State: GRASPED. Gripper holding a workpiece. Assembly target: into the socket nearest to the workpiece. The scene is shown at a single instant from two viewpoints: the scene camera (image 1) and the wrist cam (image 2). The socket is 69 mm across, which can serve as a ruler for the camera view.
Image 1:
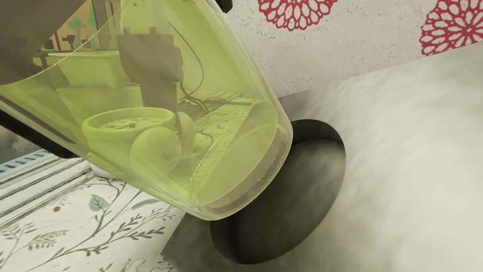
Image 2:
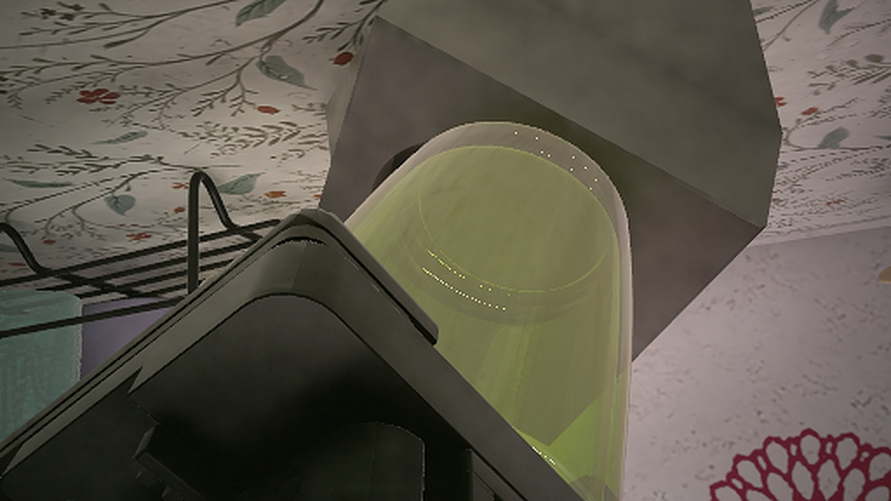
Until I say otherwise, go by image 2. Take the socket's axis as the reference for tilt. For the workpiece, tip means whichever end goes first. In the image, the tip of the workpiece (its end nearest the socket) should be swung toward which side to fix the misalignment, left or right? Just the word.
right
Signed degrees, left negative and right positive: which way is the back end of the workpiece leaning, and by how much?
+3°
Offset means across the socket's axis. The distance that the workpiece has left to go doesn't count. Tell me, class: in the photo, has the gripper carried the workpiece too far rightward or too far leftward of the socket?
It has carried it too far rightward.
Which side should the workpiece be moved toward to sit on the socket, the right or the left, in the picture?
left
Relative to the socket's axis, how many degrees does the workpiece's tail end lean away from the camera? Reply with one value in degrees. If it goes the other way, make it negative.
-3
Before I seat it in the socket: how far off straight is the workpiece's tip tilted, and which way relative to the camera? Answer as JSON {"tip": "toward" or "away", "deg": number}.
{"tip": "away", "deg": 3}
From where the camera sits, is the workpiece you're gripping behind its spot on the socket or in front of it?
In front
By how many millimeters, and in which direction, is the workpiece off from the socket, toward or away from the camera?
17.9 mm toward the camera
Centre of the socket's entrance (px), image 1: [267, 180]
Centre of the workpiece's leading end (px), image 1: [242, 165]
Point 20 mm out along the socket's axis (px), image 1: [236, 152]
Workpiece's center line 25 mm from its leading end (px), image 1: [205, 130]
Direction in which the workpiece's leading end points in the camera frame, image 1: [0.67, 0.66, 0.35]
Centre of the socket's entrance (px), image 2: [479, 239]
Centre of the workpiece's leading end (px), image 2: [512, 217]
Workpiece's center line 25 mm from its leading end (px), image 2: [487, 279]
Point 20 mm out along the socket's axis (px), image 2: [454, 287]
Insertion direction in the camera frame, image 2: [0.37, -0.66, 0.66]
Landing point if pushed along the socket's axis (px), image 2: [516, 208]
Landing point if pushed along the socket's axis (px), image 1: [247, 169]
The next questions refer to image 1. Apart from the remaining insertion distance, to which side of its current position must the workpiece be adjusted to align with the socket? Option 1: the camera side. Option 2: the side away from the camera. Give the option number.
1
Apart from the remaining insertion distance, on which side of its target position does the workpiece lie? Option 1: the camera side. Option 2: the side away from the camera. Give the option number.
2
